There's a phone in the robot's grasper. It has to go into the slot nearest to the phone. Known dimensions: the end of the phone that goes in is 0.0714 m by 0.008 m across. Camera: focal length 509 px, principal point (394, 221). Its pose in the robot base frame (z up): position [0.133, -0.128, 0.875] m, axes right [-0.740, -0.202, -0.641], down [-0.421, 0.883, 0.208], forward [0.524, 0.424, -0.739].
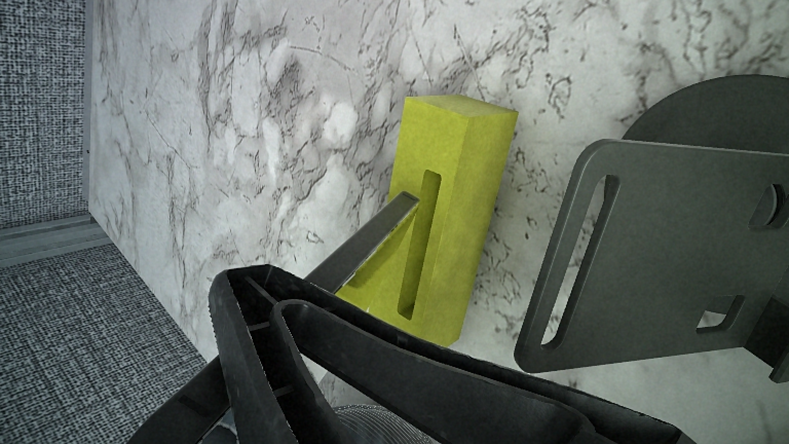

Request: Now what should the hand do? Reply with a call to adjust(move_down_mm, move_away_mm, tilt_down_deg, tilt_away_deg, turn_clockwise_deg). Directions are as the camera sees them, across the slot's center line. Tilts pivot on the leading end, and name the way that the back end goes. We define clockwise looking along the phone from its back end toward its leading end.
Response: adjust(0.8, 0.1, -13, 19, -14)

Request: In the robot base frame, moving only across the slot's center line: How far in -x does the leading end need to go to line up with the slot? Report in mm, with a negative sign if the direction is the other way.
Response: 0.5

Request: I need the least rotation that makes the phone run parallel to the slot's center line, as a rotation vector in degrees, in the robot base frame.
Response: [-4, 23, 0]

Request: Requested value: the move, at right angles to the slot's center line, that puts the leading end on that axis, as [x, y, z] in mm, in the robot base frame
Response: [-0.5, 0.6, 0.0]

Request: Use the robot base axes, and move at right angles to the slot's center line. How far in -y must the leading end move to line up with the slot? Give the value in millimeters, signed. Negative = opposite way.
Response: -0.6

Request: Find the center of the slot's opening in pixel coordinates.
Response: (417, 248)

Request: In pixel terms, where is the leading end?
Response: (381, 261)

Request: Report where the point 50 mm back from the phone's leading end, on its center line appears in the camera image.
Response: (332, 319)

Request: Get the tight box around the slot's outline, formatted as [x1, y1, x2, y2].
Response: [396, 168, 442, 321]

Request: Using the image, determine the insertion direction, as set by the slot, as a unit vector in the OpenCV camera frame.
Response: [0.64, -0.21, 0.74]

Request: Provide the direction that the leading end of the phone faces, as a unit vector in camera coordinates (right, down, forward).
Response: [0.29, -0.30, 0.91]

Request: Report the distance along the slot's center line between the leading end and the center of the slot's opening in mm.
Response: 23.9 mm

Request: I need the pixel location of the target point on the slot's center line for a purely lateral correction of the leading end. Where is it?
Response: (382, 263)

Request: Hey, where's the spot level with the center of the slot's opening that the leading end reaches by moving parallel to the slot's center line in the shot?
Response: (417, 247)

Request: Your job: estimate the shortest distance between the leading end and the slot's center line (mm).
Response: 0.8 mm
